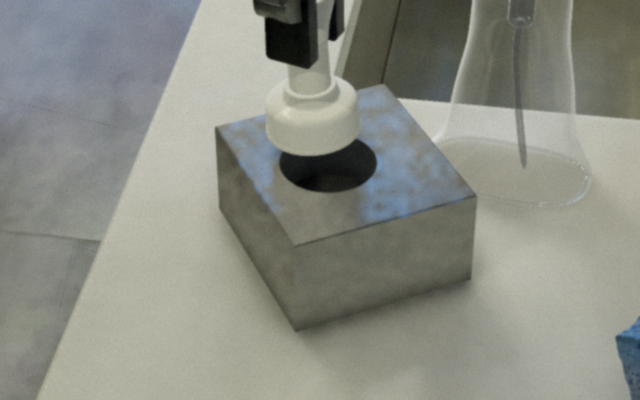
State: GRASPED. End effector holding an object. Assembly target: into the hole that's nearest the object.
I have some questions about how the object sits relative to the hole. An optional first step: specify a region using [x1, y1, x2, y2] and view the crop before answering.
[210, 0, 420, 210]
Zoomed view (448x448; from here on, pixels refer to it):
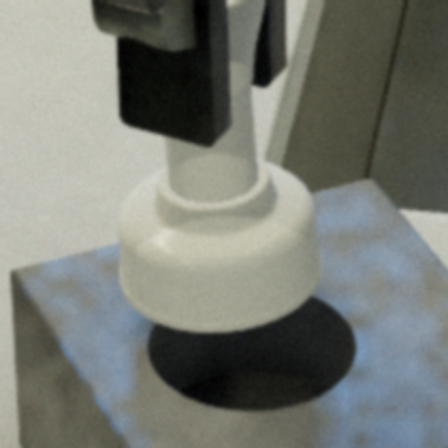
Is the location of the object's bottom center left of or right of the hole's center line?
Left
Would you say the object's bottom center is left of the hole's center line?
Yes
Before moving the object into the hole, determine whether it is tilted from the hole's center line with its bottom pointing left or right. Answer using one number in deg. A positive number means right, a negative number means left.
4.0
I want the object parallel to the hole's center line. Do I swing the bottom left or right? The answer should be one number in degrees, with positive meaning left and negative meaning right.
4.0
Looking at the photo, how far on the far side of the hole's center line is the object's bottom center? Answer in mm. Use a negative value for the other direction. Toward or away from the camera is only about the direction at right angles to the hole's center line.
15.6
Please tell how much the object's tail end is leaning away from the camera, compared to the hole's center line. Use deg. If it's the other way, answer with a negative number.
1.2
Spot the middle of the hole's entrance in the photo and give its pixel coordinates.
(252, 346)
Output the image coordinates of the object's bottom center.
(221, 273)
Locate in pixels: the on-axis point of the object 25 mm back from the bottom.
(212, 172)
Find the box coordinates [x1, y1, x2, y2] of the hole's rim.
[148, 284, 355, 410]
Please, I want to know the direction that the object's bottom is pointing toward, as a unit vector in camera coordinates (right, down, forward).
[0.07, 0.79, 0.61]
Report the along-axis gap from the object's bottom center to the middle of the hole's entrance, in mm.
6.9 mm
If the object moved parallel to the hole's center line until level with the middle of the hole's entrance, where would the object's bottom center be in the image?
(221, 300)
